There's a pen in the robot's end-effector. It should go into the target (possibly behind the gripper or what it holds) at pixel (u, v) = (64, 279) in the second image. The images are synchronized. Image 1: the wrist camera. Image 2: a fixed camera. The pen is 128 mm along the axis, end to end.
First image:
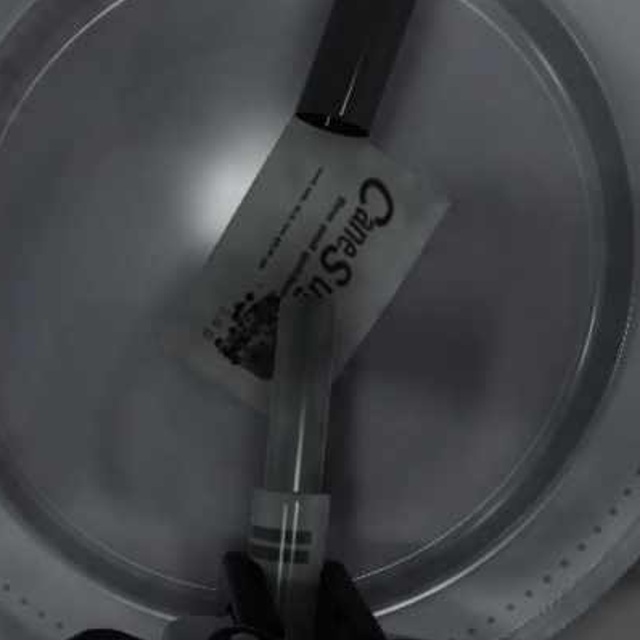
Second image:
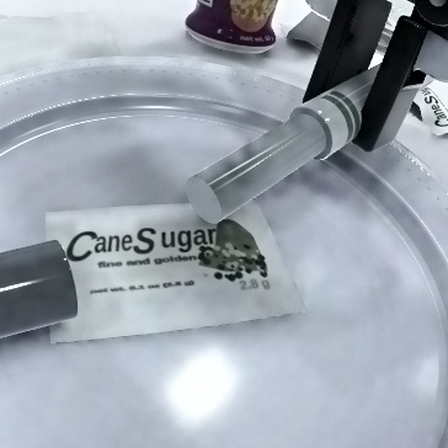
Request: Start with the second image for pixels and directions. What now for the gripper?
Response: Swing the pen's rear end 17.9° toward the bottom of the picture, pivoting on its leading end. Shift the pen 9 mm toward the bottom of the picture. Then slide it straight in.
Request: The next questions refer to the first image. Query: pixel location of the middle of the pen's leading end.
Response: x=309, y=301
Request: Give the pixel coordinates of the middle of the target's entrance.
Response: x=331, y=124
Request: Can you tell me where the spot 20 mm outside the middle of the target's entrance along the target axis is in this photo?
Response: x=293, y=234
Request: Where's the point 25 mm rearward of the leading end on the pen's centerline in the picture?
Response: x=296, y=433
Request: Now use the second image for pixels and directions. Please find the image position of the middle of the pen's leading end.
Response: x=202, y=200
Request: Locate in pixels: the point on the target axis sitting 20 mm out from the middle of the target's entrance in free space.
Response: x=163, y=253
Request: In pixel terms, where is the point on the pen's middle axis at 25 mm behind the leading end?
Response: x=281, y=151
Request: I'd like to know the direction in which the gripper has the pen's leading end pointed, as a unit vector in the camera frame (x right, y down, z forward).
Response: [-0.80, 0.52, -0.29]
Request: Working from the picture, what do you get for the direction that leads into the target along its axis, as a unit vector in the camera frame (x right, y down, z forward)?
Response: [-0.91, 0.23, -0.34]
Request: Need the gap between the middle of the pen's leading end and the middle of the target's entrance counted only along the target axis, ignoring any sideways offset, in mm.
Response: 31
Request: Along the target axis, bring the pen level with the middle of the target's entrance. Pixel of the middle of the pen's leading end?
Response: x=54, y=231
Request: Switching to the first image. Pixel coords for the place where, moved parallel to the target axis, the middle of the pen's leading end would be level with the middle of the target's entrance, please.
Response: x=371, y=130
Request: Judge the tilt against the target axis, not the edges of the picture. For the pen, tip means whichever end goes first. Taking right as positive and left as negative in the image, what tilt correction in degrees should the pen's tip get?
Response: 14.7°
